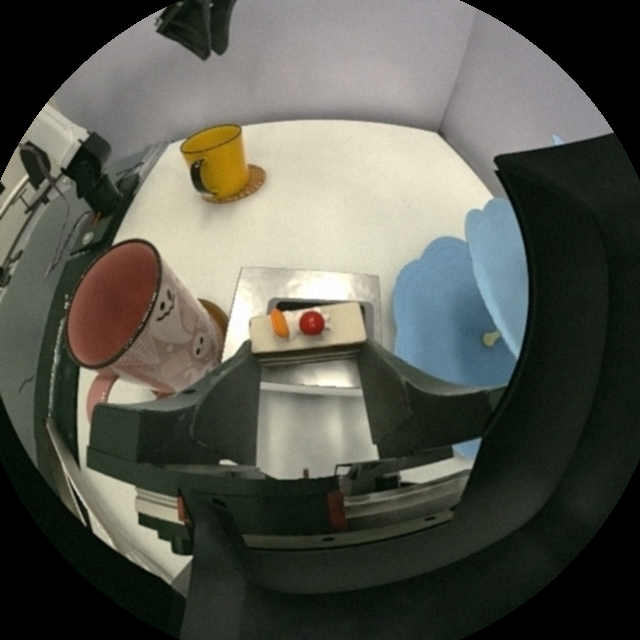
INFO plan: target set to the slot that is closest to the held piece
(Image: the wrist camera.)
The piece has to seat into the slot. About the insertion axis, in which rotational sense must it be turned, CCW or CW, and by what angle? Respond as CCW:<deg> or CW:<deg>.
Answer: CW:12
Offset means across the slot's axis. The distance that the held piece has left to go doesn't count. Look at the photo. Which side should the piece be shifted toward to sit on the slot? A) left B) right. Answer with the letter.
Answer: B
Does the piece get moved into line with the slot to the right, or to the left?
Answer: right
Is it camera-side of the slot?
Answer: Yes.
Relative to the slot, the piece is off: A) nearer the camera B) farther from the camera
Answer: A
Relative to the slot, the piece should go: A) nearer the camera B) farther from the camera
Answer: B
